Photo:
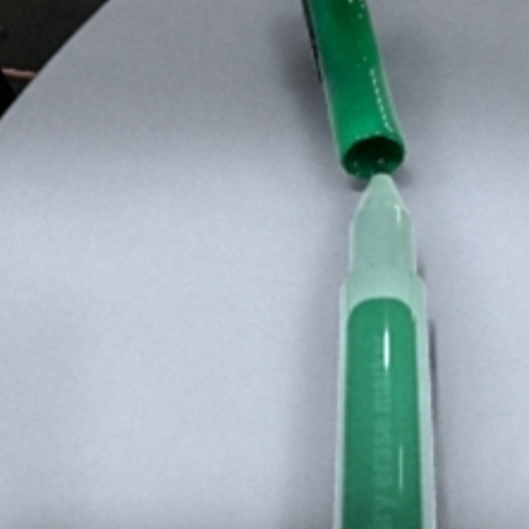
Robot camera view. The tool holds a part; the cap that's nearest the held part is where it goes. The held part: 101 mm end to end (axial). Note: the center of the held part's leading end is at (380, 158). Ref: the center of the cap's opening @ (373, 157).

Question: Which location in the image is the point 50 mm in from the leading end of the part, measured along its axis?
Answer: (385, 478)

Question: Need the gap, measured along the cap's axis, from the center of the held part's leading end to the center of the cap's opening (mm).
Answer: 3 mm

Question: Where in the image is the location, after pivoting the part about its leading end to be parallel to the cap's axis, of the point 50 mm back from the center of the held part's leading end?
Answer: (464, 488)

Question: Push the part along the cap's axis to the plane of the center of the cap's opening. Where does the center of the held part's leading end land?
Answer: (376, 143)

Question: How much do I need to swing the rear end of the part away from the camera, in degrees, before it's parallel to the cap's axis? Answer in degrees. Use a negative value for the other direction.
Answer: 8

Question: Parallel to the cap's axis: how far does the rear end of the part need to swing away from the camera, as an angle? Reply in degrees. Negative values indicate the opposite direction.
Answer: 8

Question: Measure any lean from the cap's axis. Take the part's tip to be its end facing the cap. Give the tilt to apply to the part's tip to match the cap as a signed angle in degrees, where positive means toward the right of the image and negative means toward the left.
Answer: -9°

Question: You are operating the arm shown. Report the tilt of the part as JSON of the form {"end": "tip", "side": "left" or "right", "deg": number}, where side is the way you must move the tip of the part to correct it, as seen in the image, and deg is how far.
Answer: {"end": "tip", "side": "left", "deg": 9}

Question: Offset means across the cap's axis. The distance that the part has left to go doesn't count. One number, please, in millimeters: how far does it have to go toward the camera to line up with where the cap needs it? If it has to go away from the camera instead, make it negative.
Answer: -3 mm

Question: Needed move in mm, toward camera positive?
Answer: -3 mm
